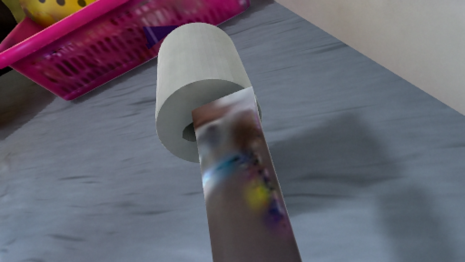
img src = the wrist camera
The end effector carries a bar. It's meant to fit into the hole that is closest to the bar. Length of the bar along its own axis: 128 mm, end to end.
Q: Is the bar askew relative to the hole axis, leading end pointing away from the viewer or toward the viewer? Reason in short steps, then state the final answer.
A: If it were straight, the bar would be seen about 34° from end-on
It's seen about 47° from end-on
Its back end leans 47 - 34 = 13° away from the viewer, so its leading end points toward the viewer
Answer: Toward
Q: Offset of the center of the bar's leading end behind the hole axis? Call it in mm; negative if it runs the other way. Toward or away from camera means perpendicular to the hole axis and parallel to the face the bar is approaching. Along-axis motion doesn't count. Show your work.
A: Leading end at (221, 98), hole at (210, 125)
Gap along the axis ≈ 2.7 mm
Pushed straight in, it lands at (220, 94)
Its miss has a component of 28.6 px toward the viewer
Scale that way ≈ 2.32 px/mm
Offset = 28.6 / 2.32 = 12.3 mm
Answer: -12.3
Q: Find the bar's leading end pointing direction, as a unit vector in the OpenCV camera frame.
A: [-0.17, -0.79, 0.59]
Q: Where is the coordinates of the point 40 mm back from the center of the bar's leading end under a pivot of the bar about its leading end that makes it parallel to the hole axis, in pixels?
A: (245, 191)
